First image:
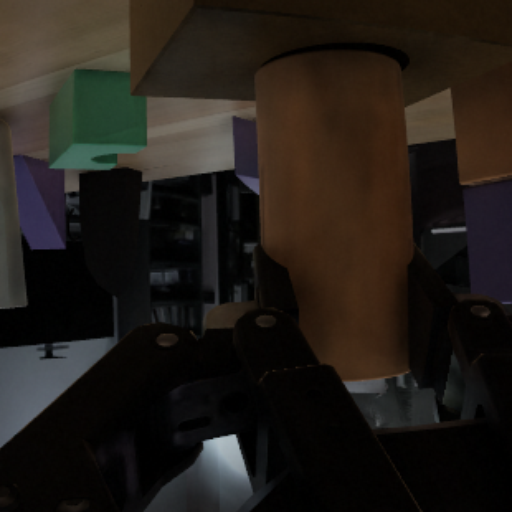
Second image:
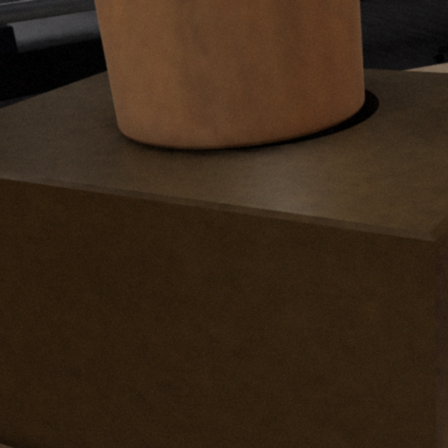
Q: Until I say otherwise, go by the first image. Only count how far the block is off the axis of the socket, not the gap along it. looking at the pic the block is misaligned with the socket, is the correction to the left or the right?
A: to the right

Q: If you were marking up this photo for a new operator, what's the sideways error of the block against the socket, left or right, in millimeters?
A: Left, 2 mm

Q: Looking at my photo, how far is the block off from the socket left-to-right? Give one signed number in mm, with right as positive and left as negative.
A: -2 mm

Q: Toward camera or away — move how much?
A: 2 mm toward the camera.

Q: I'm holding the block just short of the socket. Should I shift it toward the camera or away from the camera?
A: I should shift it toward the camera.
